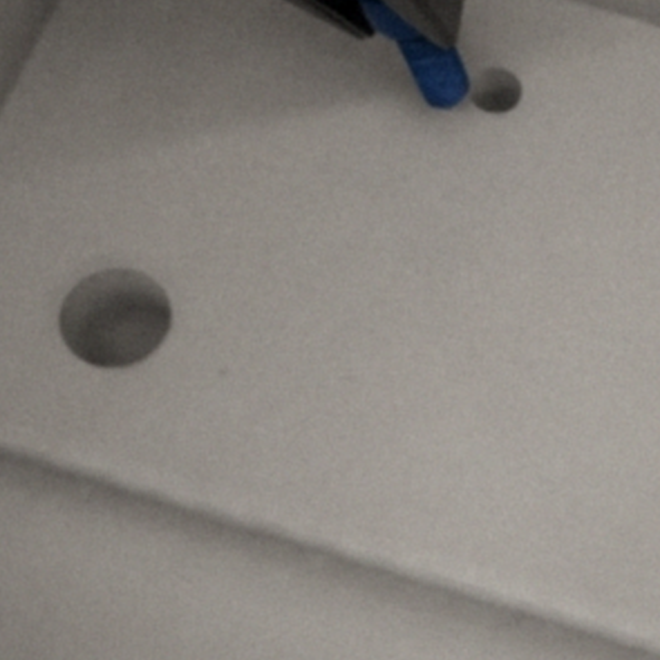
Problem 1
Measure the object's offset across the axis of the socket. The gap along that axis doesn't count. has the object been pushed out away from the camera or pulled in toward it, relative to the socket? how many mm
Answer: pulled in toward the camera, 2.1 mm

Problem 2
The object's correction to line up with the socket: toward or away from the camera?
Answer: Away

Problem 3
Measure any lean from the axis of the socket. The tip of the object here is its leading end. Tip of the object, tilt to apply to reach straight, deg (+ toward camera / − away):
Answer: -5°

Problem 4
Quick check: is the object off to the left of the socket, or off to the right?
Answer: It's off to the left.

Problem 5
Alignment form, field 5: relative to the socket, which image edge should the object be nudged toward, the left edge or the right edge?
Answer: Right edge

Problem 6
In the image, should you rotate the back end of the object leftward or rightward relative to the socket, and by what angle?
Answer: Rightward, 15°
